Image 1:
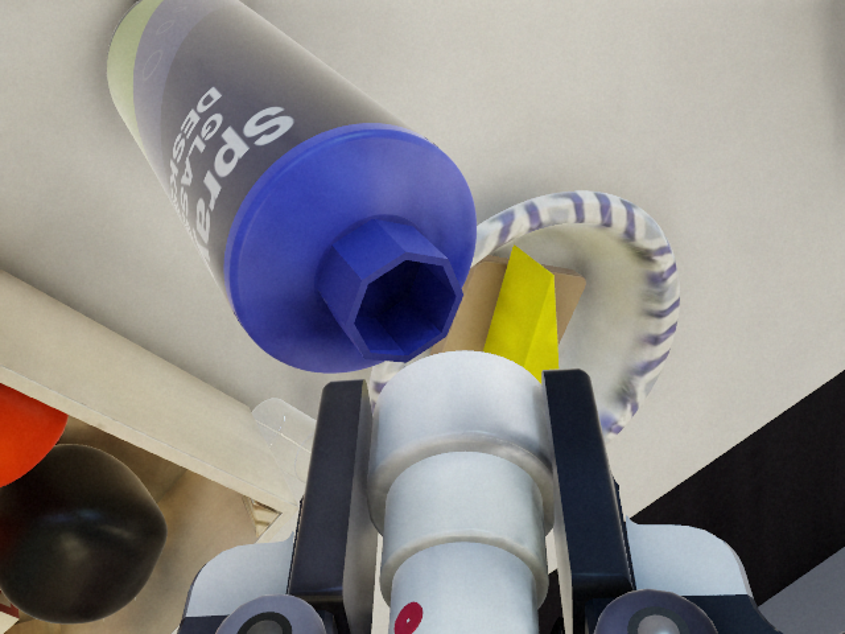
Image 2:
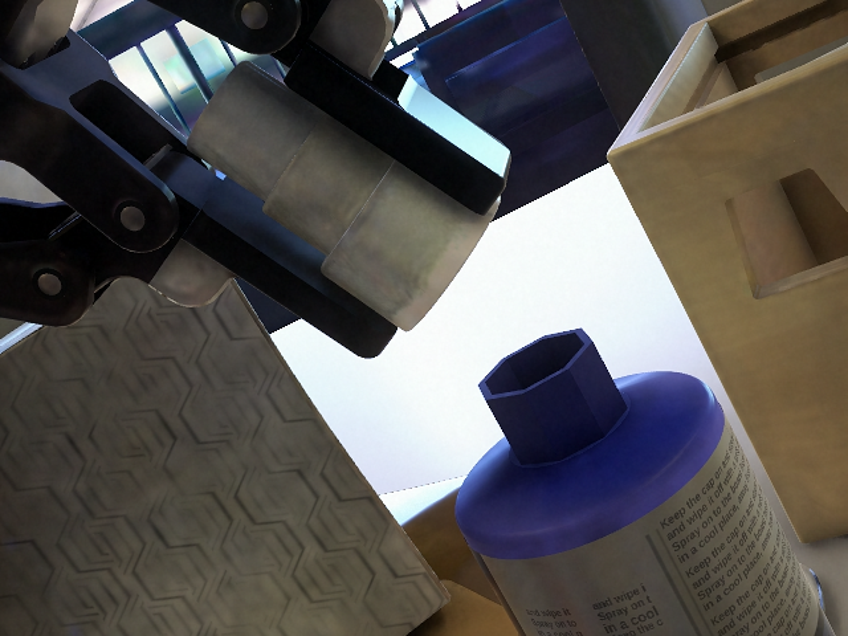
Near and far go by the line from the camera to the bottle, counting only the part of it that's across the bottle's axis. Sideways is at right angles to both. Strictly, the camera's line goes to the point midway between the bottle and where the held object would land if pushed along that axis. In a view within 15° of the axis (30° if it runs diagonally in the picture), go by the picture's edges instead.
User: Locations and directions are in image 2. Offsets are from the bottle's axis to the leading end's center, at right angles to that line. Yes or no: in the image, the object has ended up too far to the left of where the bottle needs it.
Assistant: Yes
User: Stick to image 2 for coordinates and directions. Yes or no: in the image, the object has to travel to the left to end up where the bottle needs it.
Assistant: No
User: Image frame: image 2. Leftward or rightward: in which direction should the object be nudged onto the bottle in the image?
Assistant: Rightward
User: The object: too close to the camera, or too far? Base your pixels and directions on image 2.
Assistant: Too close
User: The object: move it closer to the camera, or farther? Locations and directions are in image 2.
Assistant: Farther
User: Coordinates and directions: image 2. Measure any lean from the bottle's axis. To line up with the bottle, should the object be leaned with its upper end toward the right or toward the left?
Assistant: Its upper end should be leaned toward the right.
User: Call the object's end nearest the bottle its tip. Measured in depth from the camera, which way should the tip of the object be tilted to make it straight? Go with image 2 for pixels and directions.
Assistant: Away from the camera
